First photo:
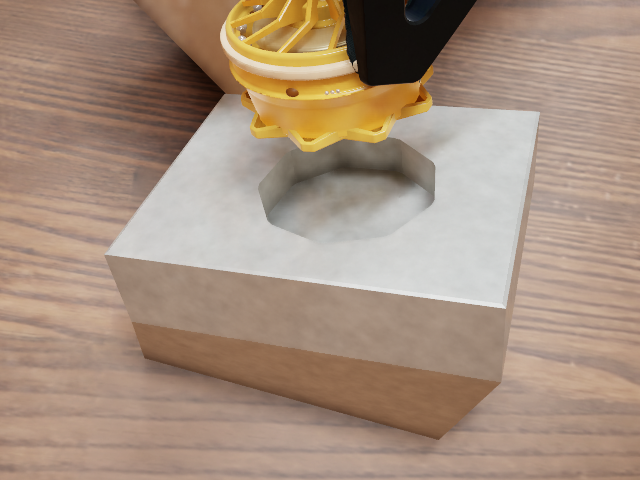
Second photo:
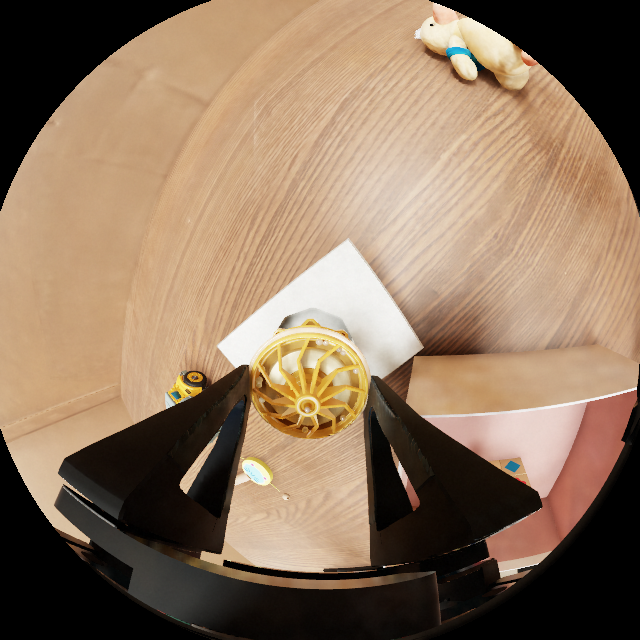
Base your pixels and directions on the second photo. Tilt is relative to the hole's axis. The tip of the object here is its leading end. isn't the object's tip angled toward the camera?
no

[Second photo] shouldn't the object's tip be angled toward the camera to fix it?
yes
